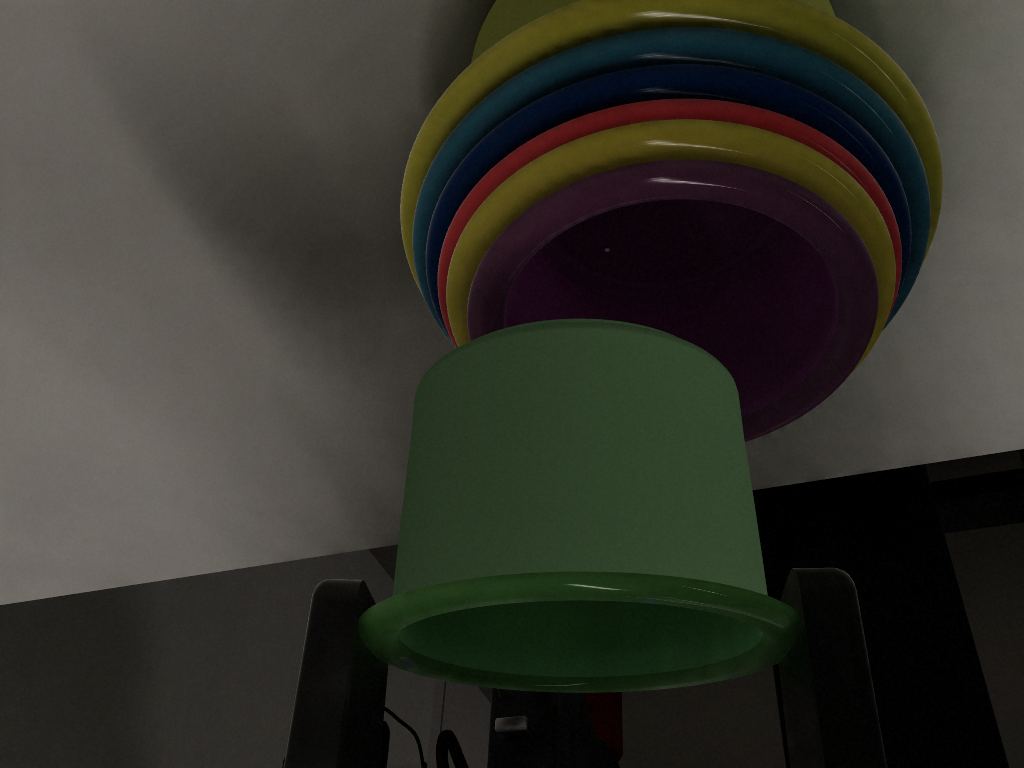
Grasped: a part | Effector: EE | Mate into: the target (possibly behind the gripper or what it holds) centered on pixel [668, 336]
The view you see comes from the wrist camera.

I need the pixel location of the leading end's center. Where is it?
(574, 390)
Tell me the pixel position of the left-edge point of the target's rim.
(499, 343)
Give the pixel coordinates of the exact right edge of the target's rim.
(843, 329)
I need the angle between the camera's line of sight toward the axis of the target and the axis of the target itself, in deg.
46
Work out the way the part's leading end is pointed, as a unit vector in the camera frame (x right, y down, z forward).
[0.02, -0.89, 0.46]
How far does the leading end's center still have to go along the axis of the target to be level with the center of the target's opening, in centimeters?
1.00 cm
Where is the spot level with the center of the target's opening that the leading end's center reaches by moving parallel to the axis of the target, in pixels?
(575, 339)
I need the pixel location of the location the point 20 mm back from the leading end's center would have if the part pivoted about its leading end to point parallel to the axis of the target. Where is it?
(573, 508)
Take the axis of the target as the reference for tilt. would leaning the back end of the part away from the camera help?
no
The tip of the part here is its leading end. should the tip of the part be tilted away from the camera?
yes
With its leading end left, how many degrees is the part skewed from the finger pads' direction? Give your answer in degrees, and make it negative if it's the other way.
0
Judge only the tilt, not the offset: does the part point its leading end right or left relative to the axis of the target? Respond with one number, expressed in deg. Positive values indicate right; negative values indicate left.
0
